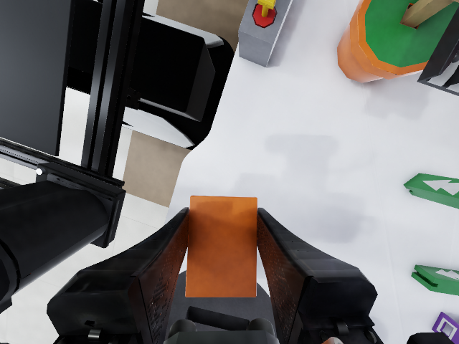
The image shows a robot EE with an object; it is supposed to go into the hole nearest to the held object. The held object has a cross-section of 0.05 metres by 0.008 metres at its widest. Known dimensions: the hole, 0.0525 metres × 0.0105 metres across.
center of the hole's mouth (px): x=218, y=319
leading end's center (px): x=221, y=293
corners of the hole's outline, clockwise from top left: x=189, y=305, x=249, y=320, x=250, y=335, x=184, y=319
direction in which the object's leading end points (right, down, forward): [-0.03, 1.00, -0.09]
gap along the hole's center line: 34.0 mm
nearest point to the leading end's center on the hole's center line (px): x=225, y=285
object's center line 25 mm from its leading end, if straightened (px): x=227, y=264
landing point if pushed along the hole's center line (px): x=213, y=329
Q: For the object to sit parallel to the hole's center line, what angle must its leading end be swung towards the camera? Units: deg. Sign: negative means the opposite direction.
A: -15
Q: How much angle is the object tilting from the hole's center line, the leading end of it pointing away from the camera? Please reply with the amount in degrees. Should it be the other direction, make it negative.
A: -15
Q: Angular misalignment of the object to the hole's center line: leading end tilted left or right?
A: right
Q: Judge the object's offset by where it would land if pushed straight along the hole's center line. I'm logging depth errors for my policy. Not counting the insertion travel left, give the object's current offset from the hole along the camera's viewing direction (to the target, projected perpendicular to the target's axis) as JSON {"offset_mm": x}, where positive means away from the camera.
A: {"offset_mm": -7.4}
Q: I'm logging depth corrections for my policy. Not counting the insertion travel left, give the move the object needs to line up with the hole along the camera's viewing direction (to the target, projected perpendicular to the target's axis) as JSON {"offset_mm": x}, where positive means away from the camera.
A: {"offset_mm": 7.4}
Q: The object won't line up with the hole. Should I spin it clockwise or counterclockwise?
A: Spin it 5° clockwise.
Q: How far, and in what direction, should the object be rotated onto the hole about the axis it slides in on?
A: 5 degrees clockwise
